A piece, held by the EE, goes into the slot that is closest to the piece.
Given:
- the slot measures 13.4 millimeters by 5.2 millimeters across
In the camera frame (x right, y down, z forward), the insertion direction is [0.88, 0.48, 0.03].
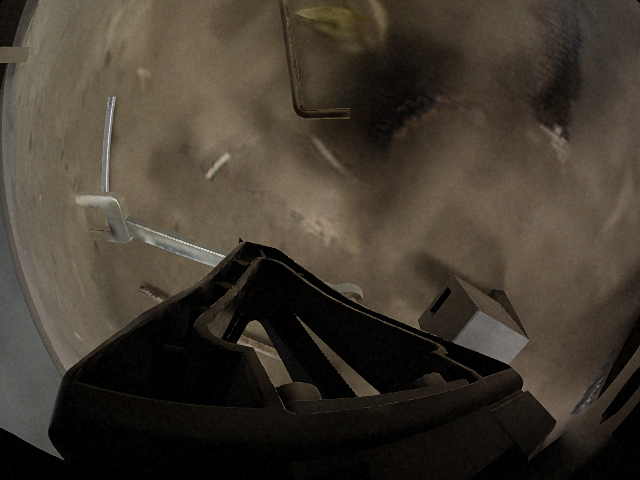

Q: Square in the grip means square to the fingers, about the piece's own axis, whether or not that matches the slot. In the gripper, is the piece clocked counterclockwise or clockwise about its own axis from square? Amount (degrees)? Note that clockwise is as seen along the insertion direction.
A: clockwise, 16 degrees

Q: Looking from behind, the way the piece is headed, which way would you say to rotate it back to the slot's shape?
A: Counterclockwise.

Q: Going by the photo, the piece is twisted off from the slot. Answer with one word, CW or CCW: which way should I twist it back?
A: CCW

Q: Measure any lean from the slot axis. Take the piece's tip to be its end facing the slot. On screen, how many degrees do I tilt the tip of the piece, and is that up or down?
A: 10°, down

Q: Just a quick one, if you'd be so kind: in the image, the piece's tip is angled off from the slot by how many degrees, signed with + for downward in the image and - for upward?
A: -10°

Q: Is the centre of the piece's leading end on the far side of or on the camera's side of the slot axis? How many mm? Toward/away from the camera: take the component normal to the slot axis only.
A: camera's side, 3.7 mm

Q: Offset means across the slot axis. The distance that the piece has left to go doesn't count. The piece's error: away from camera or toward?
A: Toward the camera.

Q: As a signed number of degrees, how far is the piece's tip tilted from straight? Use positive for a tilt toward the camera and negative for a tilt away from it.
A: -14°
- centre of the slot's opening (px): (440, 301)
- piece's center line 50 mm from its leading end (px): (225, 262)
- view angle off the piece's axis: 62 degrees
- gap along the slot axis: 32.0 mm
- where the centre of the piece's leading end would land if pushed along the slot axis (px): (427, 335)
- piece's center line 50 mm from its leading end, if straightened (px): (240, 237)
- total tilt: 17 degrees
